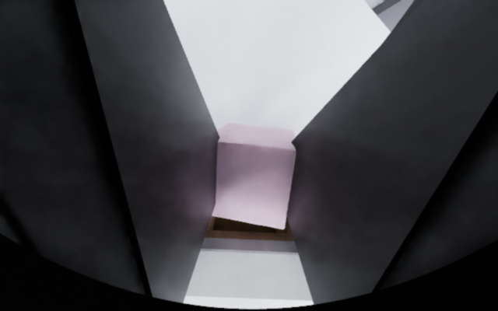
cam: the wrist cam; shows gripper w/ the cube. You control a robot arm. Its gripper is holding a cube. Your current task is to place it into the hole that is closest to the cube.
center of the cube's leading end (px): (250, 200)
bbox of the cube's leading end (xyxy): [202, 179, 286, 231]
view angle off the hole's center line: 52 degrees
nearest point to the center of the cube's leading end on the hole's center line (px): (247, 199)
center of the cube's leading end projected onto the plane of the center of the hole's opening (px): (249, 206)
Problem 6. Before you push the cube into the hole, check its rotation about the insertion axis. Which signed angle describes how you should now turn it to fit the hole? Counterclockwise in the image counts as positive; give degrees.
+11°
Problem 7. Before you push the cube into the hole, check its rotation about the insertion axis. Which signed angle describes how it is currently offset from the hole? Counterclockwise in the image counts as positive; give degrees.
-11°
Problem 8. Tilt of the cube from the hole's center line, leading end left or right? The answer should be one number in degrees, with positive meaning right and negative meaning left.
-1
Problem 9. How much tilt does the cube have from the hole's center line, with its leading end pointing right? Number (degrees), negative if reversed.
-1
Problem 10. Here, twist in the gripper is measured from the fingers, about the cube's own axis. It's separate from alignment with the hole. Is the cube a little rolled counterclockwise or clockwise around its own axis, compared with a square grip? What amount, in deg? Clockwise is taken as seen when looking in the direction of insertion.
clockwise, 11 degrees
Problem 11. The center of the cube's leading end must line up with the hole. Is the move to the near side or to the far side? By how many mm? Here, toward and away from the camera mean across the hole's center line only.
far side, 0.5 mm
